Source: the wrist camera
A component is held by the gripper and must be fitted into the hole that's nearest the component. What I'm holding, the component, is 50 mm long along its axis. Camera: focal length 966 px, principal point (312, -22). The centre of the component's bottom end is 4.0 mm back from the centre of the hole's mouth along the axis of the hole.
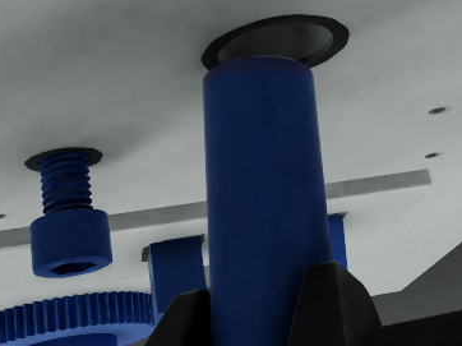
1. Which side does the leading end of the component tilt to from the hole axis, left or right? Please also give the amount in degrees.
right, 6°

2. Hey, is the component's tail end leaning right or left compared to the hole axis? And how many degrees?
left, 6°

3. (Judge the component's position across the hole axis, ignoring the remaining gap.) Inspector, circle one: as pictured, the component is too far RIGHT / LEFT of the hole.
Left

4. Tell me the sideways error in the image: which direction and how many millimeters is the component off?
Left, 3.3 mm

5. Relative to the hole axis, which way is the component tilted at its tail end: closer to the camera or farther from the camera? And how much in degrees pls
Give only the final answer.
closer, 4°

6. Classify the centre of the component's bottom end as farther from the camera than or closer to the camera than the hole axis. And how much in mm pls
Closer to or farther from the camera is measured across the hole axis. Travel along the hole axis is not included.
closer, 0.3 mm
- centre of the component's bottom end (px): (258, 78)
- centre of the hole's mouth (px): (275, 49)
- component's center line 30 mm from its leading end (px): (270, 290)
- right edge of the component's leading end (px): (313, 72)
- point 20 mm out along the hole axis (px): (301, 181)
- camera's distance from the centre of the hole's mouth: 14.2 cm
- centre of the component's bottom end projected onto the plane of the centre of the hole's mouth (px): (253, 52)
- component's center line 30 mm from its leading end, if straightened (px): (296, 289)
